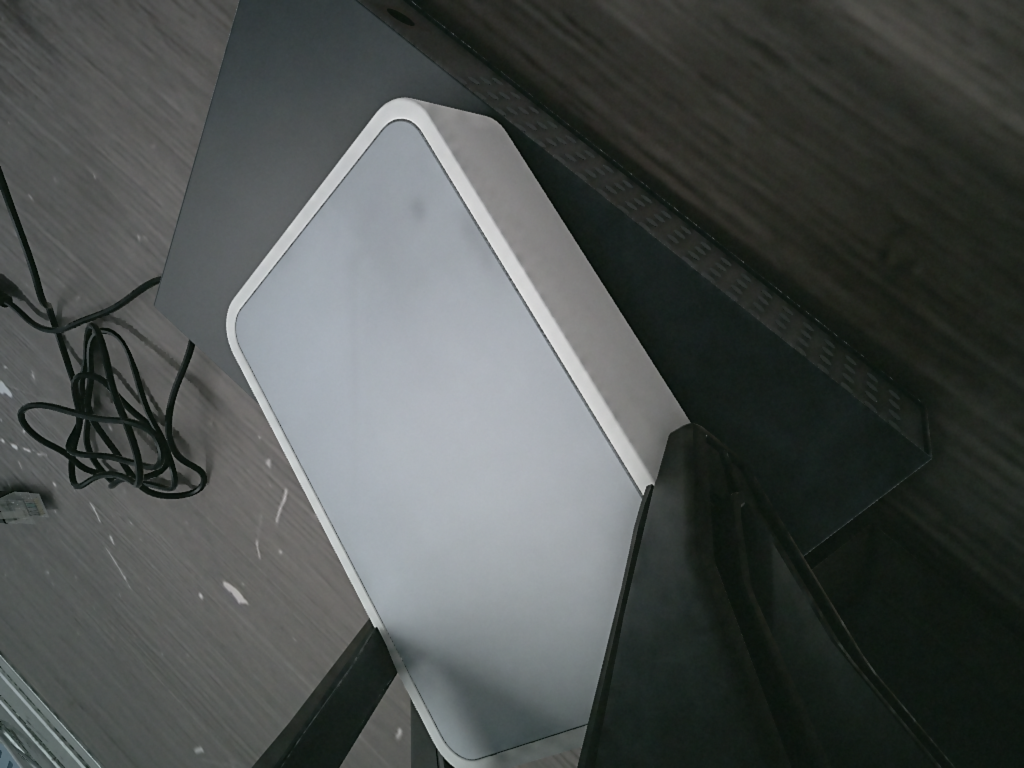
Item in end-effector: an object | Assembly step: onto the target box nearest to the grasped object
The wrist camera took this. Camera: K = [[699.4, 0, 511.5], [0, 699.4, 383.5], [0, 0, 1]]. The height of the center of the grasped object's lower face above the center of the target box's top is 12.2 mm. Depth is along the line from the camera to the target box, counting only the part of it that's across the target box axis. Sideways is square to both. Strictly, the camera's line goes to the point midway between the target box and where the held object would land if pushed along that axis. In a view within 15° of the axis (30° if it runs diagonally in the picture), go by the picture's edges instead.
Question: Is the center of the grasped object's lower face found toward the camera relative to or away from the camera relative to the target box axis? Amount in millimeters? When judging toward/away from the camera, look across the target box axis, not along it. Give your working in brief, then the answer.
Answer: Leading end at x=505, y=432, target box at x=443, y=362
Gap along the axis ≈ 12.2 mm
Pushed straight on, it lands at x=531, y=409
Its miss has a component of 44.7 px toward the camera
Scale that way ≈ 3.8 px/mm
Offset = 44.7 / 3.8 = 11.8 mm
Final answer: Toward, 11.8 mm
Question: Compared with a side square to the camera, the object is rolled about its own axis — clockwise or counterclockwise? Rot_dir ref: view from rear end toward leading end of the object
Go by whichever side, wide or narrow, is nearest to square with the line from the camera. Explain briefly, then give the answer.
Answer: Across its leading end, its midline runs from x=381, y=218 to x=646, y=674
Square to the camera, that would run from x=410, y=191 to x=604, y=683
So it's rolled about 11° counterclockwise
Final answer: Counterclockwise
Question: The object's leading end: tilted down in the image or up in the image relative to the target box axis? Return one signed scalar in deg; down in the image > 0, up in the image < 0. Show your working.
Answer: Leading end at x=505, y=432
20 mm back along its center line: x=439, y=458
If it were straight, that would be at x=452, y=478
The difference has a component of 23.8 px up in the image
At about 5.84 px/mm, that's 23.8 / 5.84 = 4.1 mm
Its rear end leans asin(4.1 / 20) = 12° that way, so its leading end points down in the image
Final answer: 12
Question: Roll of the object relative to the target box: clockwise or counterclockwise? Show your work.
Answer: Across its leading end, its midline runs from x=381, y=218 to x=646, y=674
Matched to the target box, that would run from x=352, y=261 to x=697, y=646
So it's rolled about 14° clockwise
Final answer: Clockwise
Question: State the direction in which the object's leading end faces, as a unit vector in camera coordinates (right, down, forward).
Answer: [0.56, -0.17, 0.81]
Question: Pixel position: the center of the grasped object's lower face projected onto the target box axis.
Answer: x=412, y=381
